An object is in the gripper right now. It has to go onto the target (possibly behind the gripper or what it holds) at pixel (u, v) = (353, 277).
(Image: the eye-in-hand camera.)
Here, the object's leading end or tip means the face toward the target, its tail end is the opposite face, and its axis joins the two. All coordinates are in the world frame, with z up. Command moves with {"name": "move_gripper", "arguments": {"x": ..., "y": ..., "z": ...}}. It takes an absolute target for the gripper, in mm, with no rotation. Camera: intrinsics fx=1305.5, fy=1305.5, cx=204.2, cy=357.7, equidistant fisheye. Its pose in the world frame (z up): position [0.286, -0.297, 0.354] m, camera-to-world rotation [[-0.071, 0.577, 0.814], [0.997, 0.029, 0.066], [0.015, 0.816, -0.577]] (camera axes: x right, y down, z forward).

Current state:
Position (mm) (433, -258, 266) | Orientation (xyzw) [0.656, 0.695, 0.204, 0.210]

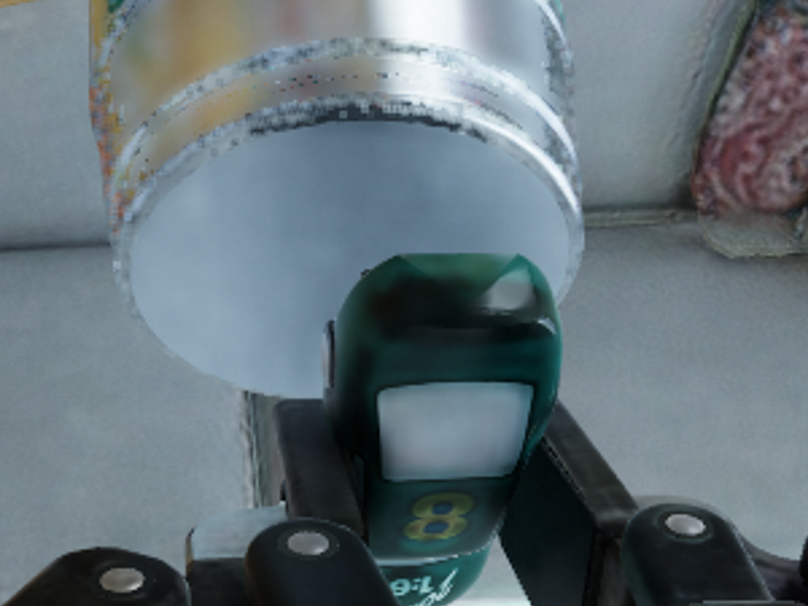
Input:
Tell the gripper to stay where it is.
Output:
{"name": "move_gripper", "arguments": {"x": 433, "y": -258, "z": 266}}
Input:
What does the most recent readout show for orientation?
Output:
[0.656, 0.695, 0.204, 0.210]
